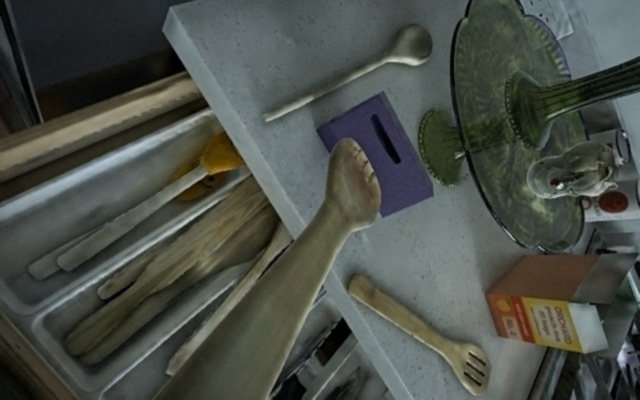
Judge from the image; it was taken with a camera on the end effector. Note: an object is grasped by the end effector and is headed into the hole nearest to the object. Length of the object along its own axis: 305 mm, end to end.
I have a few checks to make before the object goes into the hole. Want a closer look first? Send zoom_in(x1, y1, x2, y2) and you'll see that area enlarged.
zoom_in(210, 30, 430, 250)
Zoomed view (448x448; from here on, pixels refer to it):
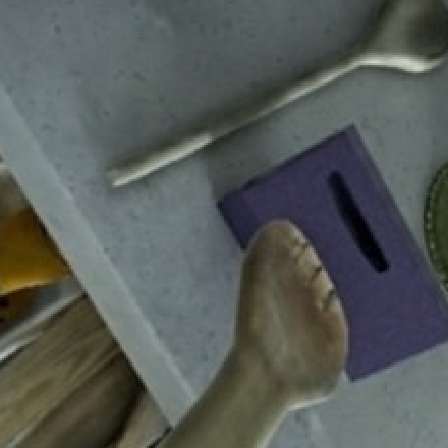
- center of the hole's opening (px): (355, 224)
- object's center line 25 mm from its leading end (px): (306, 284)
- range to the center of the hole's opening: 29.9 cm
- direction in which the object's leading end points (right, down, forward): [0.29, -0.36, 0.89]

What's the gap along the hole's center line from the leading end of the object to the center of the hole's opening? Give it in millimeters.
Hard to tell when looking along the axis: probably 17 to 48 mm. A look from the side would help.
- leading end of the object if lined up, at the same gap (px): (348, 242)
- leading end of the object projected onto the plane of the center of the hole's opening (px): (329, 245)

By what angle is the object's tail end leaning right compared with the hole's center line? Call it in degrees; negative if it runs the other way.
-1

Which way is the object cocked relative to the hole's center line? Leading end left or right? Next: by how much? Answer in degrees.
1° right

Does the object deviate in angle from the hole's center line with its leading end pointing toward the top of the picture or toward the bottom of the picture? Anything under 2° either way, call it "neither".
neither

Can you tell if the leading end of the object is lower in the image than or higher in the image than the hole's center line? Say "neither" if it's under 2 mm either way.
lower
